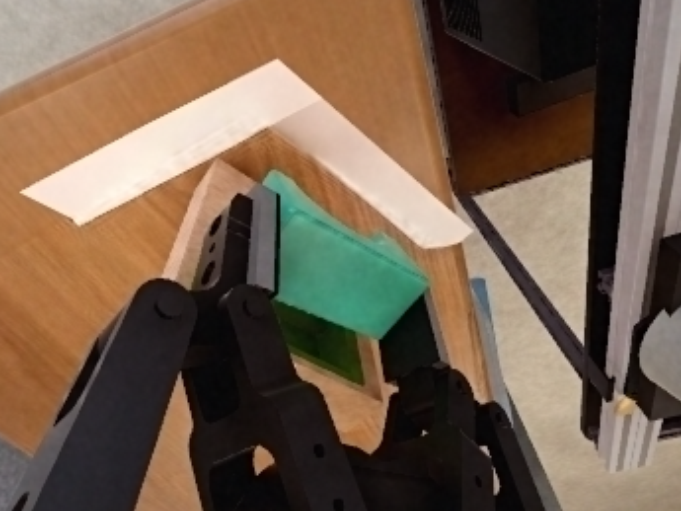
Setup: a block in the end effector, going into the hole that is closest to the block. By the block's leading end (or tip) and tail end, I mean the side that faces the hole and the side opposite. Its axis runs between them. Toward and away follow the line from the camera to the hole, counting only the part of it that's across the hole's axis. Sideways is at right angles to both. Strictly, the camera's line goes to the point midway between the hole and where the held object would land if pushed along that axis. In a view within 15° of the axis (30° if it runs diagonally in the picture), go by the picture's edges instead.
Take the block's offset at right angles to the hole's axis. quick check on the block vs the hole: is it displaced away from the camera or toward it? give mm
toward the camera, 4.2 mm
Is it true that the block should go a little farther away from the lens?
Yes
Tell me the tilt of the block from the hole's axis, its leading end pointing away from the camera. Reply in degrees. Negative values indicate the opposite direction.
-8
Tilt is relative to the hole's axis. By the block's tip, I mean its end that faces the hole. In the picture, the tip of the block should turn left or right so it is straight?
left
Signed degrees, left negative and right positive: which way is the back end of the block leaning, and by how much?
-6°
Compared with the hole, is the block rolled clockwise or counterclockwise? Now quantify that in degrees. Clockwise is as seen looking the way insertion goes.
Counterclockwise, 9°
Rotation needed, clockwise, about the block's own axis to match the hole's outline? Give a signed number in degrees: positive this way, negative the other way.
9
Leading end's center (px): [304, 290]
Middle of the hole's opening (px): [285, 311]
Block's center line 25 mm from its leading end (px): [346, 235]
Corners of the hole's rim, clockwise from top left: [219, 248], [342, 315], [351, 374], [206, 305]
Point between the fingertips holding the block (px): [332, 252]
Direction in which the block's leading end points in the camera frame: [-0.57, 0.76, 0.30]
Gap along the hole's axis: 14.8 mm
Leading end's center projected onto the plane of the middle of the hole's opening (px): [279, 315]
